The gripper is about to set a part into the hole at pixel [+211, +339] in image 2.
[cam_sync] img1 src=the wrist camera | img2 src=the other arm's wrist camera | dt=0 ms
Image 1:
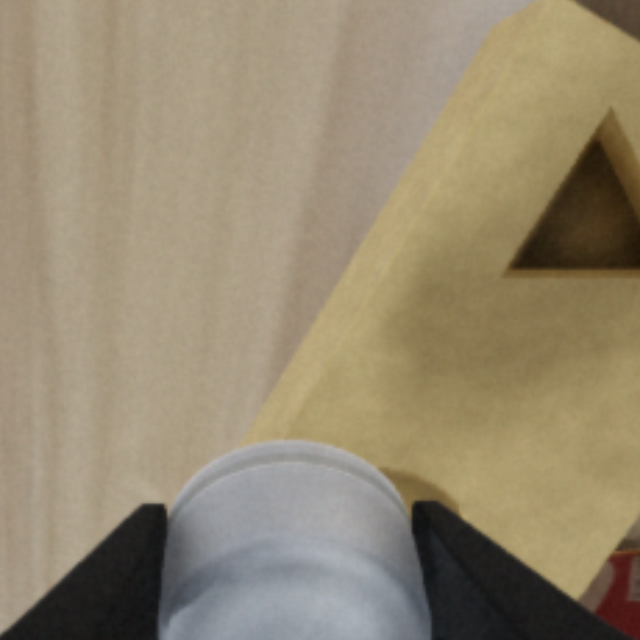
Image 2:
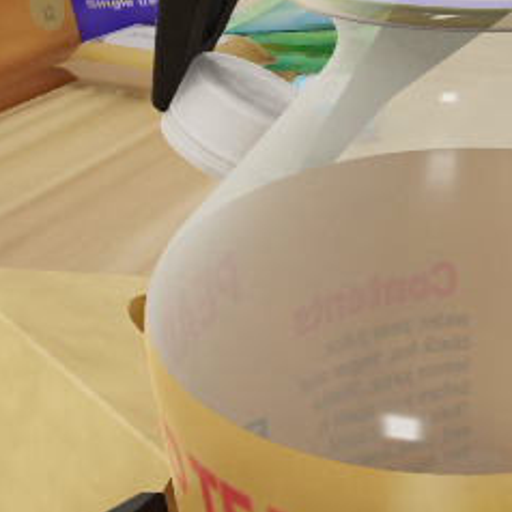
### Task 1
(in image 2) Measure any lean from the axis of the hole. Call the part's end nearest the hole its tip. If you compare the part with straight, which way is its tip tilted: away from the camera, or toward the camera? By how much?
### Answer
Away from the camera, 13 degrees

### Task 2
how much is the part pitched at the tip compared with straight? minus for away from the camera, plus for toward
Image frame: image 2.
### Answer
-13°

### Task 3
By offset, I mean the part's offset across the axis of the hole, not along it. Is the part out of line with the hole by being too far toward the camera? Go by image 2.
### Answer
No

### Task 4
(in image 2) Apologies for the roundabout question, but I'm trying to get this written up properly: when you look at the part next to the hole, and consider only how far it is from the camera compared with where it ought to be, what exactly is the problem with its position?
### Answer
It's too far from the camera

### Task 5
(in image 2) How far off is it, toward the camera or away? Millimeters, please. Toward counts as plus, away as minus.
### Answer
-21.4 mm

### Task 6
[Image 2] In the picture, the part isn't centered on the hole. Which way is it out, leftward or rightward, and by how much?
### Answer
Leftward, 13.5 mm

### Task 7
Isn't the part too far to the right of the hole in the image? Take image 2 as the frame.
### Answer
No

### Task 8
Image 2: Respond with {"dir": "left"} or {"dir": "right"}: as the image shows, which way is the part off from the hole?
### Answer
{"dir": "left"}
